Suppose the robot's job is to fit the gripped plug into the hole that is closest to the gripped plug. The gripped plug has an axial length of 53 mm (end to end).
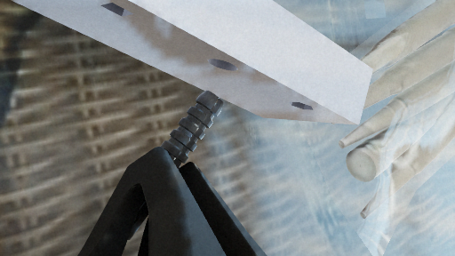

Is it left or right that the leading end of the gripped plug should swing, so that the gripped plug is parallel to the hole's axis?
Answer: Left
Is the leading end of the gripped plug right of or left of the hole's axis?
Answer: Right
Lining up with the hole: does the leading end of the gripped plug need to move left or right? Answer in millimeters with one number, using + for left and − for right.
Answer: 0.6
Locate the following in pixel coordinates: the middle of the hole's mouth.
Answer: (222, 64)
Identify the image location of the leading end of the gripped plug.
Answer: (215, 96)
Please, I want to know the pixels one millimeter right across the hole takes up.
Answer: 3.1
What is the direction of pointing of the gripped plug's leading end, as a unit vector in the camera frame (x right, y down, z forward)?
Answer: [0.58, -0.80, 0.14]
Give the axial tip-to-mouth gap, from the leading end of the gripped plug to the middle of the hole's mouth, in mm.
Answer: 9.9 mm
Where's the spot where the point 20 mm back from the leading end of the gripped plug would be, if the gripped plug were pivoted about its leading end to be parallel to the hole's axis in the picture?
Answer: (198, 154)
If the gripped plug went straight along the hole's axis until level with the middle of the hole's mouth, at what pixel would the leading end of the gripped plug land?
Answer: (223, 67)
